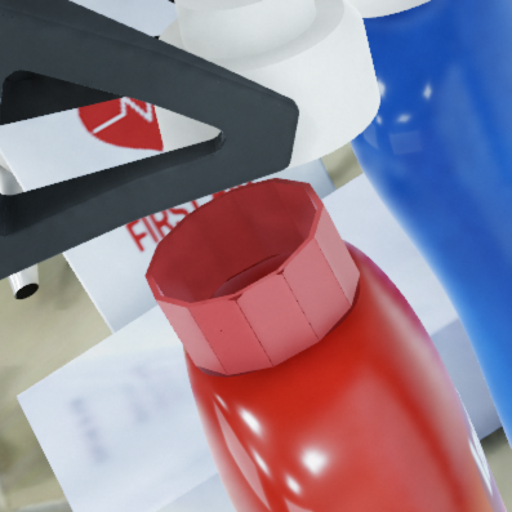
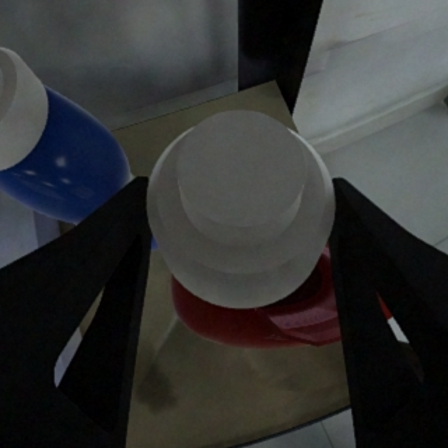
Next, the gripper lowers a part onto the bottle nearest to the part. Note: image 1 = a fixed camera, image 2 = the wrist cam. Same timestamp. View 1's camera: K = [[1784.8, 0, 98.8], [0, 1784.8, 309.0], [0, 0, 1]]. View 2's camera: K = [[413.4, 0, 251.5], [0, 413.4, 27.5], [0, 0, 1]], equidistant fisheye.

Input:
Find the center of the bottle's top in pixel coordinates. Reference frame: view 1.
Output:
(232, 240)
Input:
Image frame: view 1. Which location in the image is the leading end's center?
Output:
(270, 118)
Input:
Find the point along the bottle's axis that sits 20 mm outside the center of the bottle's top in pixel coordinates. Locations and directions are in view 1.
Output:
(191, 166)
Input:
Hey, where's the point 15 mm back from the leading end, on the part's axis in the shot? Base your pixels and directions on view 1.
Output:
(256, 57)
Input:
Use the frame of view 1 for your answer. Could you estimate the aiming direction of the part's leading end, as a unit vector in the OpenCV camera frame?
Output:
[0.25, 0.80, 0.55]
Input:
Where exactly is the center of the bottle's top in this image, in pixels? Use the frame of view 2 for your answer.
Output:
(321, 278)
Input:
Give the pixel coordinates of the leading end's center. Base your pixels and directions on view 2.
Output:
(240, 223)
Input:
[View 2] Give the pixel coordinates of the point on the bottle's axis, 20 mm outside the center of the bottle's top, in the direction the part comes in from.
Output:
(336, 276)
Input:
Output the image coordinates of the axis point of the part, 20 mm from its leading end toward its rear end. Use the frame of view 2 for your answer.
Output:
(240, 192)
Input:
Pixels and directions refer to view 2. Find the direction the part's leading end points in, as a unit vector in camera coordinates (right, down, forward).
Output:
[-0.02, 0.75, 0.67]
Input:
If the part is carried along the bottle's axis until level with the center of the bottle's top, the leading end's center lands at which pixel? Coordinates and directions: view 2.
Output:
(240, 228)
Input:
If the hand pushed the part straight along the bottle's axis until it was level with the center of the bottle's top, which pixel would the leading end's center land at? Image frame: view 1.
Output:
(289, 155)
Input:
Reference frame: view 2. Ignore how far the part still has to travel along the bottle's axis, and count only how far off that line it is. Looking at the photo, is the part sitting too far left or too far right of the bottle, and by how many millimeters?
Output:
Too far left, 22.9 mm
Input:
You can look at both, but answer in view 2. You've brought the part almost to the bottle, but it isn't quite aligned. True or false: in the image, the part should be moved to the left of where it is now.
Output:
False
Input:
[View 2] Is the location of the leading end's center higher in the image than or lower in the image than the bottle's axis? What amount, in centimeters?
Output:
1.56 cm higher
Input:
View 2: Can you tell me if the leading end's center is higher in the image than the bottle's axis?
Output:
yes
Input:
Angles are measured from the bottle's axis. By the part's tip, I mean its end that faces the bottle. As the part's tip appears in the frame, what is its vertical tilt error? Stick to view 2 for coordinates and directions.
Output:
Tip tilted down
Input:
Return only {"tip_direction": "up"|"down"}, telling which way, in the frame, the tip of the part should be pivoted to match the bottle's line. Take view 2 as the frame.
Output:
{"tip_direction": "up"}
